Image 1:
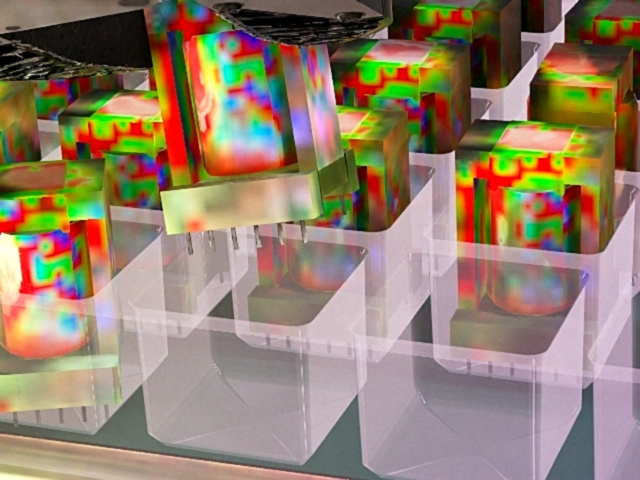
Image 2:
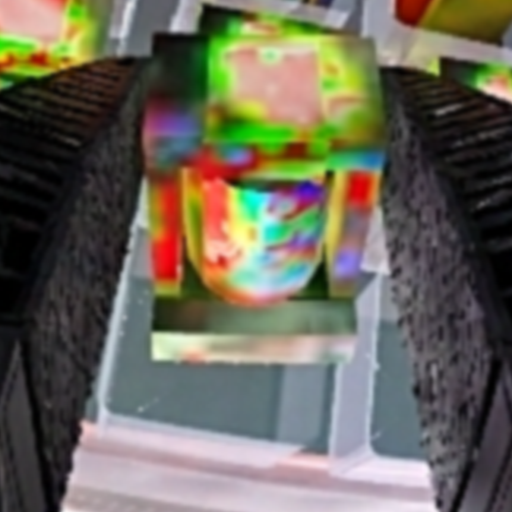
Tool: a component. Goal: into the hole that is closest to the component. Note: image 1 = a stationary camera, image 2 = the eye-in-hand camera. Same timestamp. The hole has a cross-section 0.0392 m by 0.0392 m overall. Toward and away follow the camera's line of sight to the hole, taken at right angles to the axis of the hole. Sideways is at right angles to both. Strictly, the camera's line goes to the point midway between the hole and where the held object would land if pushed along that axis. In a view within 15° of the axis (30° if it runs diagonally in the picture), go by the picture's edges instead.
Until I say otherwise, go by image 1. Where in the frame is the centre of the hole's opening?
[250, 276]

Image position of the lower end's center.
[269, 234]

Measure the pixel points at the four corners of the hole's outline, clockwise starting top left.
[123, 305], [201, 229], [372, 248], [305, 327]

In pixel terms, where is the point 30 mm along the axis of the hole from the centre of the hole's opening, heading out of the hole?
[241, 143]

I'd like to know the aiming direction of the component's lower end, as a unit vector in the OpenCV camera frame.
[0.15, 0.98, 0.16]

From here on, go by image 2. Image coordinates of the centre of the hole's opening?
[224, 326]

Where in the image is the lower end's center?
[251, 288]

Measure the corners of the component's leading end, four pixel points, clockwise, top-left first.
[181, 216], [320, 219], [328, 365], [173, 363]

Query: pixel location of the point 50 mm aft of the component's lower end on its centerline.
[264, 94]

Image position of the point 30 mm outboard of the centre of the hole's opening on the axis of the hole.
[259, 269]

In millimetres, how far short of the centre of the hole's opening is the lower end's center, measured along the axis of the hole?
8 mm

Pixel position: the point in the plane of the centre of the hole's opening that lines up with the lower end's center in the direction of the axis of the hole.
[242, 301]

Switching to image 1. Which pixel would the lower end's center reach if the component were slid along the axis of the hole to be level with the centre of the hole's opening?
[271, 266]

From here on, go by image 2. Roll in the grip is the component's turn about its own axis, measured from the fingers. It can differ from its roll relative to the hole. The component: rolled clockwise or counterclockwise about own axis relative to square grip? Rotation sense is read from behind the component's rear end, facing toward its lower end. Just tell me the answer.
Counterclockwise

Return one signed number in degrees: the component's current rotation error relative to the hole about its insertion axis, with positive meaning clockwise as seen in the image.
-6

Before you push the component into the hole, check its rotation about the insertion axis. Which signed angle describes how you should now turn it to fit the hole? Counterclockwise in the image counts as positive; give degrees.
-6°

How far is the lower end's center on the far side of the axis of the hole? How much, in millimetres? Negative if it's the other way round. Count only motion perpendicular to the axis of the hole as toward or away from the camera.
6

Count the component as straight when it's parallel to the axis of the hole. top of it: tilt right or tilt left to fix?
right

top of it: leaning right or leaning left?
left

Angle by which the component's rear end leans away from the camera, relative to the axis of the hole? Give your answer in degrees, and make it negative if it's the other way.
6

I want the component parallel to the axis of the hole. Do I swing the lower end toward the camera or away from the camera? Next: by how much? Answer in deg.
Away, 6 degrees

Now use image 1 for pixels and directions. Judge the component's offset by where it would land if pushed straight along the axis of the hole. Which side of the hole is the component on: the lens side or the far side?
the far side

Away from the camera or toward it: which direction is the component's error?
Away from the camera.
